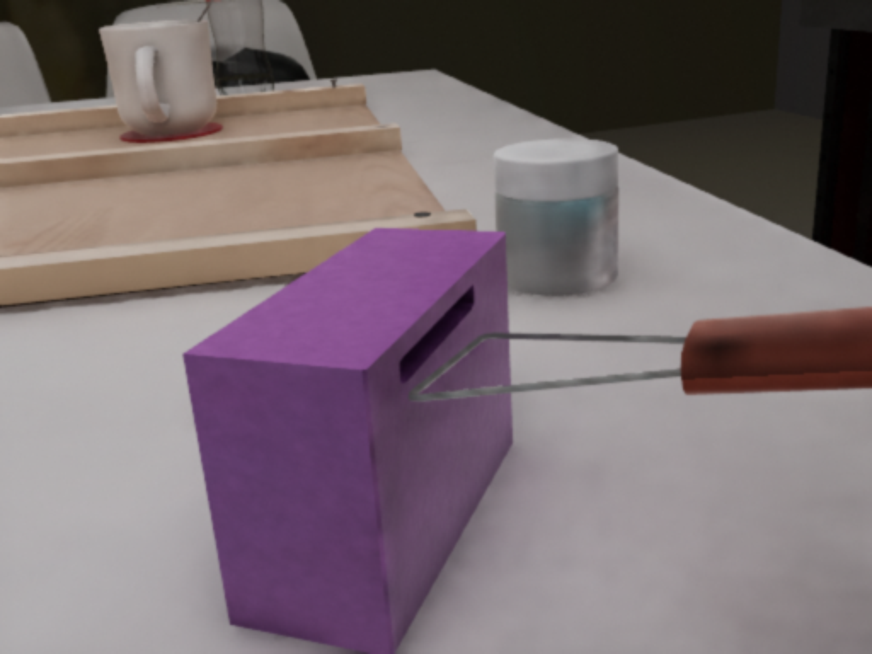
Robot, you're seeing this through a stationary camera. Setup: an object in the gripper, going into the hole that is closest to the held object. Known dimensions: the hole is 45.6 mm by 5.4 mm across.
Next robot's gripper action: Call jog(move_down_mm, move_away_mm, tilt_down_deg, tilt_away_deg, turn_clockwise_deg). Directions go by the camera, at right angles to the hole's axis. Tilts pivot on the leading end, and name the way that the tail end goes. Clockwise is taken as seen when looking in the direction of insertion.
jog(-6.7, 2.3, 7, 6, -5)
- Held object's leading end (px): (446, 364)
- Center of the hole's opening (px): (441, 330)
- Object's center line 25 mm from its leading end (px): (565, 357)
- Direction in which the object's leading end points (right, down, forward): [-0.90, 0.07, 0.42]
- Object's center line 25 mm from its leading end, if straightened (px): (568, 374)
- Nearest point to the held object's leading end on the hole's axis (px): (452, 331)
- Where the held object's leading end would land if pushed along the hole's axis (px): (434, 363)
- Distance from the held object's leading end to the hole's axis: 7.1 mm
